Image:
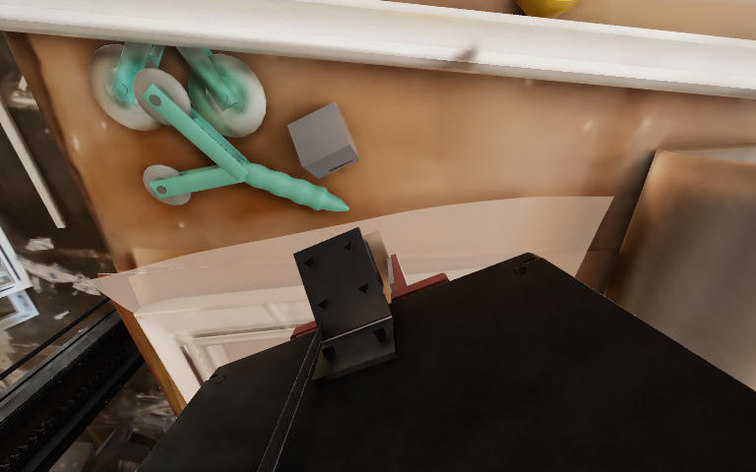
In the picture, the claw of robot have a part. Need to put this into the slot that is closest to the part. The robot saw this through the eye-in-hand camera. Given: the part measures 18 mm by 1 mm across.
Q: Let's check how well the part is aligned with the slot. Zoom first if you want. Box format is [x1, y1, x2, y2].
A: [260, 120, 470, 330]
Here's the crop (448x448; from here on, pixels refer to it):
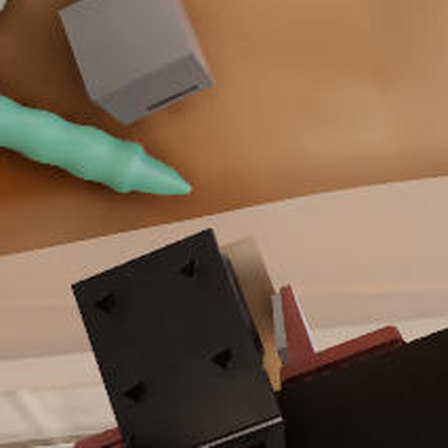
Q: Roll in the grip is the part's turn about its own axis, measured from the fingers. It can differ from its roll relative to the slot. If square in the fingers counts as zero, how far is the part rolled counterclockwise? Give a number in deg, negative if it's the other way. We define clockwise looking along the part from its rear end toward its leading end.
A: -5
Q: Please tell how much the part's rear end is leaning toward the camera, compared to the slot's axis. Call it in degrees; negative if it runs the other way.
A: 0
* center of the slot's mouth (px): (171, 98)
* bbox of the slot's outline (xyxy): [144, 85, 198, 111]
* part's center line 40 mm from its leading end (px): (270, 352)
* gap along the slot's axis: 55.8 mm
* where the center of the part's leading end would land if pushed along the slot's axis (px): (174, 101)
